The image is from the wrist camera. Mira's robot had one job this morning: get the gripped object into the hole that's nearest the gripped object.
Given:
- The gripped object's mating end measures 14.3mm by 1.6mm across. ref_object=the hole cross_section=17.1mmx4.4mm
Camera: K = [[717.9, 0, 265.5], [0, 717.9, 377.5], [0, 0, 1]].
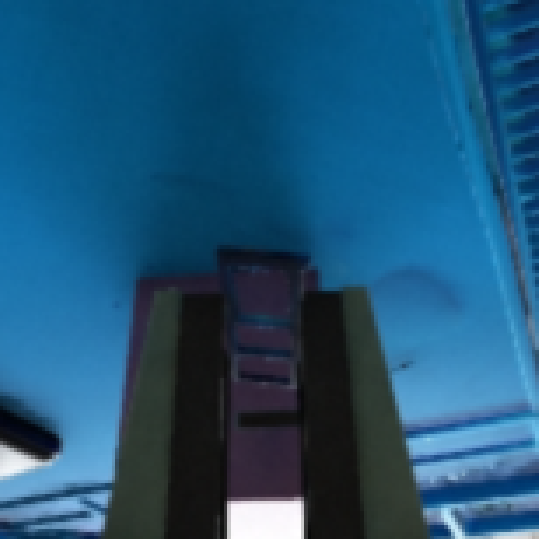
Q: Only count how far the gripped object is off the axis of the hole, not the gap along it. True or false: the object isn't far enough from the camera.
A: True

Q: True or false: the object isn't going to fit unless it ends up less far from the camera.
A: False

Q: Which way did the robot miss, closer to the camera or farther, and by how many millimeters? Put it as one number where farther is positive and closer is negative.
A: -6.9 mm

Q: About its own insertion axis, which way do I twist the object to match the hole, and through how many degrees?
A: Counterclockwise, through 9 degrees.

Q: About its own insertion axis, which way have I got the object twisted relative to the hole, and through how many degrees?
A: Clockwise, through 9 degrees.

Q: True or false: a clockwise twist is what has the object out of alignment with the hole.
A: True

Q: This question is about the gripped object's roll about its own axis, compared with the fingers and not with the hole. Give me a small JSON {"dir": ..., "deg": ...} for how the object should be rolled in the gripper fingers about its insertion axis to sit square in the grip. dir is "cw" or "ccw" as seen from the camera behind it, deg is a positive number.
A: {"dir": "ccw", "deg": 10}

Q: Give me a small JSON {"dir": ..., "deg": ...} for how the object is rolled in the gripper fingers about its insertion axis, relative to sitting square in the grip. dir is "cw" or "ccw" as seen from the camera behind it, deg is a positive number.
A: {"dir": "cw", "deg": 10}

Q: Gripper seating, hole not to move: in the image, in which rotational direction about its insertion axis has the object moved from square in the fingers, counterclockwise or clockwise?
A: Clockwise

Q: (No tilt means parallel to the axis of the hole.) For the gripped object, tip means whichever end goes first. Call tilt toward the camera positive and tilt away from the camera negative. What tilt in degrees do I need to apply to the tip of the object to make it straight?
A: -4°

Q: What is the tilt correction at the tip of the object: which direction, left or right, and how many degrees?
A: Right, 3°

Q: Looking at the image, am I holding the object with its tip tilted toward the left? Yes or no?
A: Yes

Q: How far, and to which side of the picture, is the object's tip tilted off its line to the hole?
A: 3° to the left
